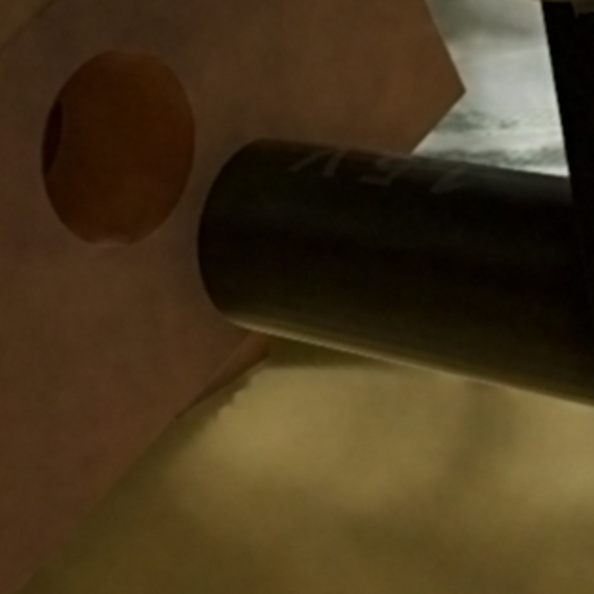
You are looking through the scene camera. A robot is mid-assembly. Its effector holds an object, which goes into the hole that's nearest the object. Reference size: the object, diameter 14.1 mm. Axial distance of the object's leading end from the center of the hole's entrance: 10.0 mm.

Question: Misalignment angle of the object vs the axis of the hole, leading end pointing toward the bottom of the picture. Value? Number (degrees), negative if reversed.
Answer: 1

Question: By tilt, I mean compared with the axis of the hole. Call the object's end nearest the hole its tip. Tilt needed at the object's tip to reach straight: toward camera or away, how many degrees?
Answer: Away, 6°

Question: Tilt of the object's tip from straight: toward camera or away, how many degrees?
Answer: Toward, 6°

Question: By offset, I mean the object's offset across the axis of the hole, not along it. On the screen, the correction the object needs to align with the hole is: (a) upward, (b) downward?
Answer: (a) upward

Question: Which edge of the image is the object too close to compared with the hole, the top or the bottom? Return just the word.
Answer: bottom

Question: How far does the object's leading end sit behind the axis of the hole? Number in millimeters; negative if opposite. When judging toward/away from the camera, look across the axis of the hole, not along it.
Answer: 4.8

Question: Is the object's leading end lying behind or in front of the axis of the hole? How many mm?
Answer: behind, 4.8 mm

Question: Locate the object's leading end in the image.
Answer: (243, 228)

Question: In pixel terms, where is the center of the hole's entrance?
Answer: (120, 148)

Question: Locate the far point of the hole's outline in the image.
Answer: (193, 163)

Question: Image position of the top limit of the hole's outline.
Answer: (139, 50)

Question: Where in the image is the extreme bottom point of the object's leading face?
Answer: (227, 319)

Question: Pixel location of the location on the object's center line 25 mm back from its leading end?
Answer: (535, 282)

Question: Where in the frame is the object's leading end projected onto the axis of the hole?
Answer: (208, 164)

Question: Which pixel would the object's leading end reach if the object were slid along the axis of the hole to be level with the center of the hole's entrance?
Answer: (156, 210)
